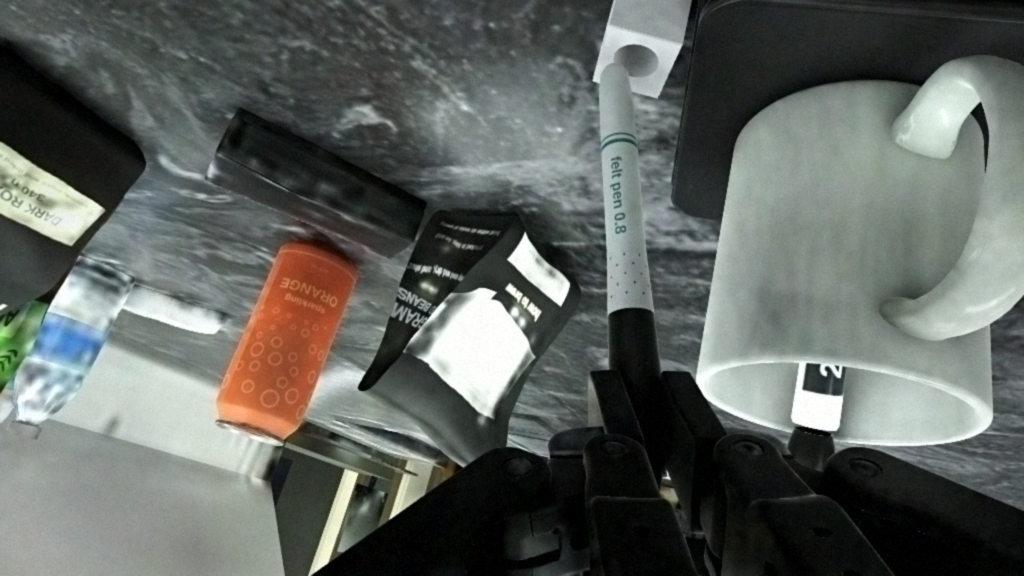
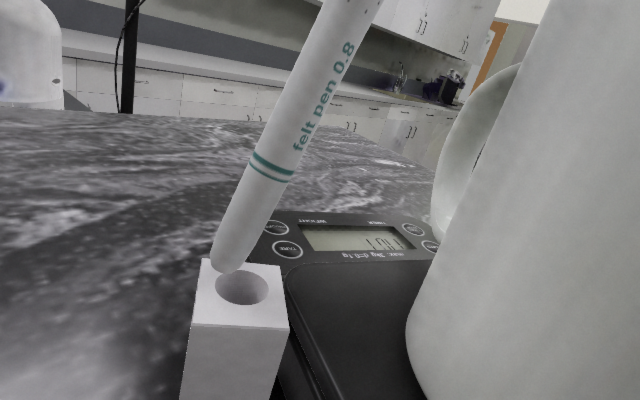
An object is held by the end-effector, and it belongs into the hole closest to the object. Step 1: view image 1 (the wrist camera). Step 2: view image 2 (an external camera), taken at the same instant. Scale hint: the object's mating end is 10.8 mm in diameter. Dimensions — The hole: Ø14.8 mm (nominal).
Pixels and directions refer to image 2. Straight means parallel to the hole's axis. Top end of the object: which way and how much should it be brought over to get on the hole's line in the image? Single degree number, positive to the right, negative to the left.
-13°
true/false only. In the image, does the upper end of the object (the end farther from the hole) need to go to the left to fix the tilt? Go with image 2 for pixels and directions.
true
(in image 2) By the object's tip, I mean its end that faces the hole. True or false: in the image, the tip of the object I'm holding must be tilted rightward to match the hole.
True
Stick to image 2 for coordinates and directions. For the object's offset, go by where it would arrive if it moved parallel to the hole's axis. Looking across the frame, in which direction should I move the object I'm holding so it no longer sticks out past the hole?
To the right.
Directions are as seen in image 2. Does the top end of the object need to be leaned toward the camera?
Yes
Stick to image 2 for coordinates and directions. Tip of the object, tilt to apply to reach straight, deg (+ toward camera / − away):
-5°
